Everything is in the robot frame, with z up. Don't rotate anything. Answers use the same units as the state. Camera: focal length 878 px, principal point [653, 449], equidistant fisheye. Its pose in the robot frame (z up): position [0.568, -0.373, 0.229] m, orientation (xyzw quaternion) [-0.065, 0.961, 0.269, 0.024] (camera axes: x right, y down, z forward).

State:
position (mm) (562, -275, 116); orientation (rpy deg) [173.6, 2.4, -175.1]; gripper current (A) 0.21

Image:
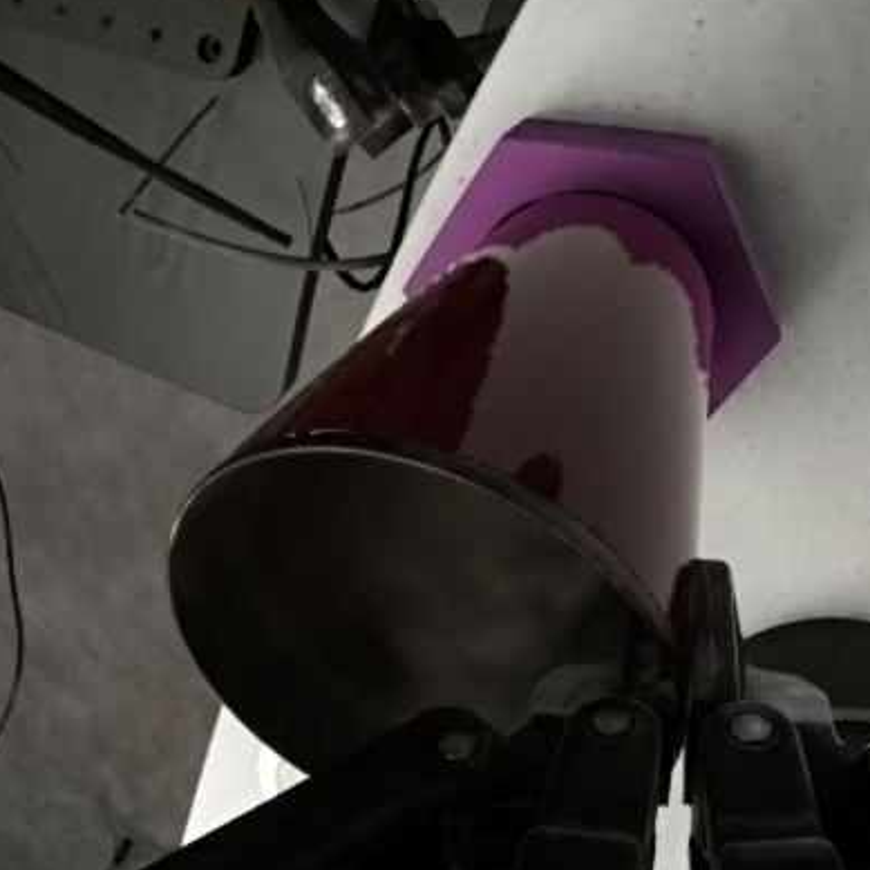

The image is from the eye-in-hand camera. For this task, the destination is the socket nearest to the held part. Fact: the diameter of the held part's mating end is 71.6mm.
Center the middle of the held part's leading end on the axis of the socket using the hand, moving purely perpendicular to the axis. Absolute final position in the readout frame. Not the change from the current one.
(563, -272, 116)
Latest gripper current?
0.21 A
